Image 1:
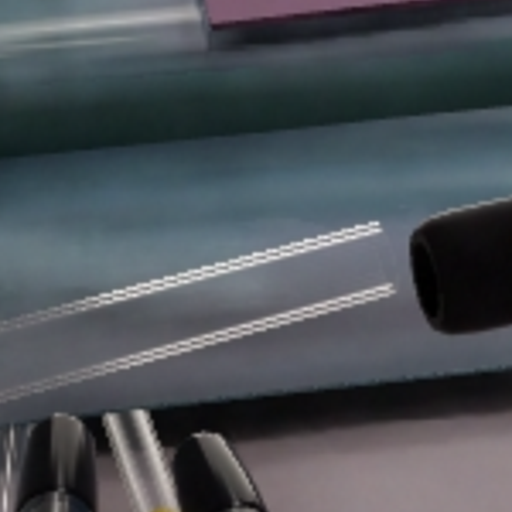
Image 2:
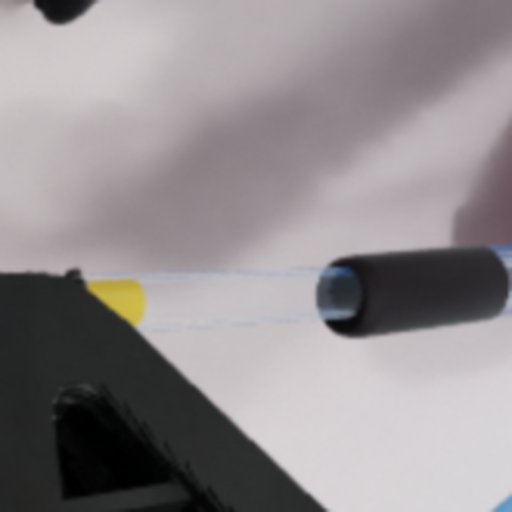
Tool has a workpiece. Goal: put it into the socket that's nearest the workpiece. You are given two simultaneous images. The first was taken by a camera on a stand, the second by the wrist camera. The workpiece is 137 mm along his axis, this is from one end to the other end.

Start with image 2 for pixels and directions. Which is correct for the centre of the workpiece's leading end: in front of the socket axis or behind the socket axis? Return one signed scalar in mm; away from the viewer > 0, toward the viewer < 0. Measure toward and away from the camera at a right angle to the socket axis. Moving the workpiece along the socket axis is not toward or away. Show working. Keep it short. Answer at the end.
Image 2: leading end at (344,292), socket at (340,297)
Image 1: leading end at (385,257), socket at (428,279)
Let g be the gap along the axis, d the offset away from image 2's camera, and s the offset downward in image 2
s ≈ -0.6 mm
In image 2 it looks -0.5 mm out along the axis: 0.69 g + 0.72 d = -0.5
In image 1 it looks 2.7 mm out along the axis: 0.97 g - 0.09 d - 0.23 s = 2.7
Solving: g = 2.4 mm, d = -3.0 mm
So: -3.0
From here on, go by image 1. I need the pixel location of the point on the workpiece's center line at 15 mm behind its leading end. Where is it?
(196,308)
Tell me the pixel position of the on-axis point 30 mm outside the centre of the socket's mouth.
(40,384)
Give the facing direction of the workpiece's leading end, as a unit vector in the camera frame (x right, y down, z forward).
[0.93, -0.24, 0.27]
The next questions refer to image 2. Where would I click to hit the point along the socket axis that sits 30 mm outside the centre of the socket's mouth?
(139,310)
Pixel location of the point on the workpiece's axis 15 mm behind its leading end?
(248,297)
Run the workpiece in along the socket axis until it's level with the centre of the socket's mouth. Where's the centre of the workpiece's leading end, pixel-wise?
(358,291)
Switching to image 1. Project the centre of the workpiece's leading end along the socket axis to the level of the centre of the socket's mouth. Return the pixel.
(414,249)
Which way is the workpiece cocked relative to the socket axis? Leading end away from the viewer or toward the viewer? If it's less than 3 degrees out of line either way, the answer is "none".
none
